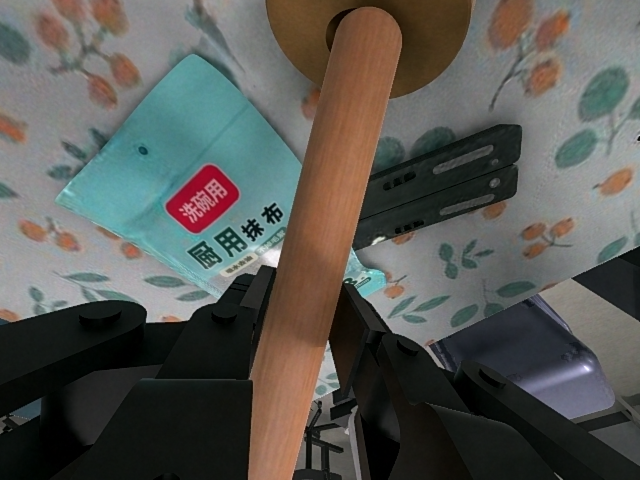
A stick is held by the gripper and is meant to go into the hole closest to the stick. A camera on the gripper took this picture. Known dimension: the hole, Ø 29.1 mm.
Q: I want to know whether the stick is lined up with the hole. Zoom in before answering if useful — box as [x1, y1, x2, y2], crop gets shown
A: [250, 0, 570, 320]
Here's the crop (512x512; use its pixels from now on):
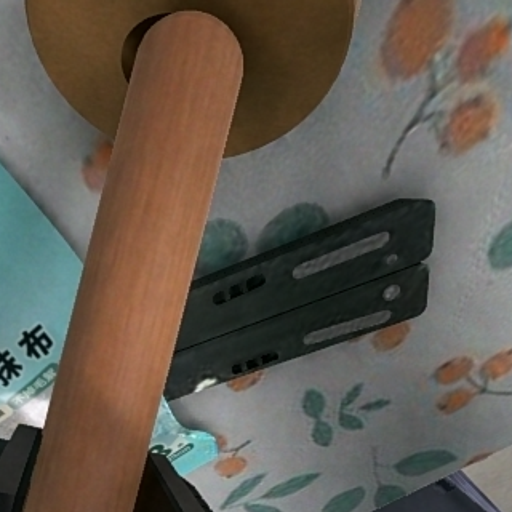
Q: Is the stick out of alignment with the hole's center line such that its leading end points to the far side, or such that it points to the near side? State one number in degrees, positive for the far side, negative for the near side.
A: 3
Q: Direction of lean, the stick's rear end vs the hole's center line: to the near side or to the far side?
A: near side
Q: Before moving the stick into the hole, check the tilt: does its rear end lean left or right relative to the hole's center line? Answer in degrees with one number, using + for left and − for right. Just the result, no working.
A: 1
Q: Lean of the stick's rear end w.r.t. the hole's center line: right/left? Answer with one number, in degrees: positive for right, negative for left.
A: -1
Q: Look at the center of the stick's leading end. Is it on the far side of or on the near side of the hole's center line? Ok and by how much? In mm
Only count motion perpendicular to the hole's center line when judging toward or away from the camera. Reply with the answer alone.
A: 6.4 mm to the near side
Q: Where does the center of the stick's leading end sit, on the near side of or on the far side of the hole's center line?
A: near side
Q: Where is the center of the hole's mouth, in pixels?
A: (175, 70)
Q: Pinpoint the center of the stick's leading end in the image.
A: (190, 61)
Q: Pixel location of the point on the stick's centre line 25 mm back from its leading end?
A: (164, 163)
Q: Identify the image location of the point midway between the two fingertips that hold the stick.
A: (84, 483)
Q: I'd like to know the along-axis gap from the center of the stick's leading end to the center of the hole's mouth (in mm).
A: 2.3
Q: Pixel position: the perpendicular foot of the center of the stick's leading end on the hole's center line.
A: (172, 79)
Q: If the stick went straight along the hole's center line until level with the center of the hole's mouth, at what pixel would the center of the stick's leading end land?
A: (192, 51)
